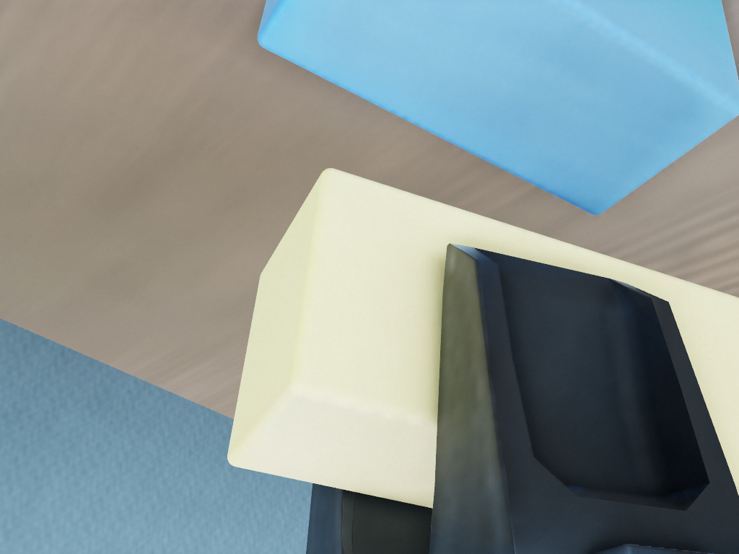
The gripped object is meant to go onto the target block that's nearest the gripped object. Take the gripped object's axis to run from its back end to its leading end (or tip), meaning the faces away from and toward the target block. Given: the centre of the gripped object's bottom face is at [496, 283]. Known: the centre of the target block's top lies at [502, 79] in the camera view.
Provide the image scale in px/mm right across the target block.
7.5

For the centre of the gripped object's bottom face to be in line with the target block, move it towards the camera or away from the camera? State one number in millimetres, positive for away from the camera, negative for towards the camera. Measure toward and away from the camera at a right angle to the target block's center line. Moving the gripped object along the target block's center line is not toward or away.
-21

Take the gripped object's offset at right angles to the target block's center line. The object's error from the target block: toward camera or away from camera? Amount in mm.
Away from camera, 21 mm.

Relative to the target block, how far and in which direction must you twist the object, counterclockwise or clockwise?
Twist it 9° clockwise.

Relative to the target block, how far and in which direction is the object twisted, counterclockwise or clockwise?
It's twisted 9° counterclockwise.

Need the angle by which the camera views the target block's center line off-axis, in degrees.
42°

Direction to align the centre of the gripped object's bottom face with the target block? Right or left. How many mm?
right, 1 mm

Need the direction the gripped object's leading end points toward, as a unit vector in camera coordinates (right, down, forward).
[0.09, -0.86, 0.51]

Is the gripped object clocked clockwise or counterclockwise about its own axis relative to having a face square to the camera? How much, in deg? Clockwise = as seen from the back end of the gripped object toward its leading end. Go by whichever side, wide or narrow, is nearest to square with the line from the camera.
clockwise, 28°

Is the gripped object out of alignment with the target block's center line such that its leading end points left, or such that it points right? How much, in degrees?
right, 1°

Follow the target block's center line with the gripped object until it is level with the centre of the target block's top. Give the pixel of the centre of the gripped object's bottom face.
[497, 181]

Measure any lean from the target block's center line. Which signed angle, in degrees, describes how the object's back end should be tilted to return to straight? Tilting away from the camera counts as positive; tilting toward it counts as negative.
-4°

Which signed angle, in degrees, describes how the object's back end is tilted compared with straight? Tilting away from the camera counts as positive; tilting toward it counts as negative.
+4°
